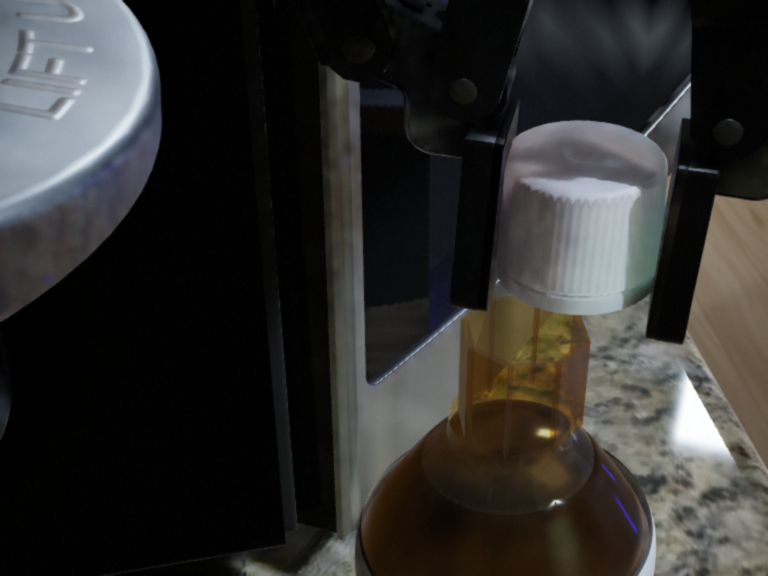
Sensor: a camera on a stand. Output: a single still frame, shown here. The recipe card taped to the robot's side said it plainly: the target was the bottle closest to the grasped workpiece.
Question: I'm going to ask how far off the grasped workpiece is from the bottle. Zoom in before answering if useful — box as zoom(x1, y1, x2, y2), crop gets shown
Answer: zoom(398, 100, 768, 470)
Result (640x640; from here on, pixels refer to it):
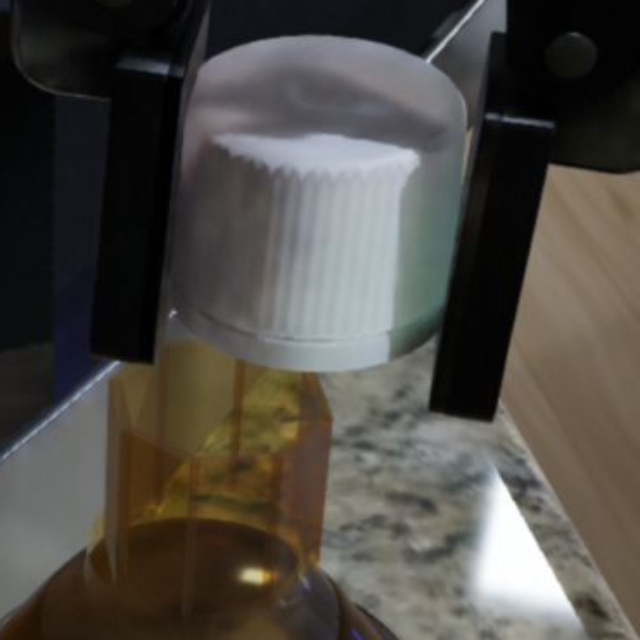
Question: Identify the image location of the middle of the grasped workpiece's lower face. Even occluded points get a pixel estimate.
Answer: (308,295)
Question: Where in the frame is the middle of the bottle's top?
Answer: (219,397)
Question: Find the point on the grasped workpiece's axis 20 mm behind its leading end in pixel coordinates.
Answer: (318,133)
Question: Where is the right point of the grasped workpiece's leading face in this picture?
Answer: (451,302)
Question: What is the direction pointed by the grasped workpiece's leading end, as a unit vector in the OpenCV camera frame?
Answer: [0.03, 0.84, 0.54]
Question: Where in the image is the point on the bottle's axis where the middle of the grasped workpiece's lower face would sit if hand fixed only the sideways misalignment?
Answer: (225,289)
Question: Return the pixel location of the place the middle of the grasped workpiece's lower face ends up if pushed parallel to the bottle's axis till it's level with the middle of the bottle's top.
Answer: (299,403)
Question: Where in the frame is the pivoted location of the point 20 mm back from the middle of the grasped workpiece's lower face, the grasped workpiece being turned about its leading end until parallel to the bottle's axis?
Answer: (321,135)
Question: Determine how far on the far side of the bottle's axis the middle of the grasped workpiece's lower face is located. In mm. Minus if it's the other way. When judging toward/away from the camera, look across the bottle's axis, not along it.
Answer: -0.1
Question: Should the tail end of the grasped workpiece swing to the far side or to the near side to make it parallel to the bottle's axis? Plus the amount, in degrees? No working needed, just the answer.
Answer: Near side, 1°
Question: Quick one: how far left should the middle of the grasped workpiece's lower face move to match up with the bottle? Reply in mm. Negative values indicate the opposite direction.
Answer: 9.0
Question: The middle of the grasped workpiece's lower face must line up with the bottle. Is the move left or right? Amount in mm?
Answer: Left, 9.0 mm
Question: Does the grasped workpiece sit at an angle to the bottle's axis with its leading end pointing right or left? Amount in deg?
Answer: Right, 1°
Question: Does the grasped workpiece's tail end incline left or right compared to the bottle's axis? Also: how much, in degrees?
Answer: Left, 1°
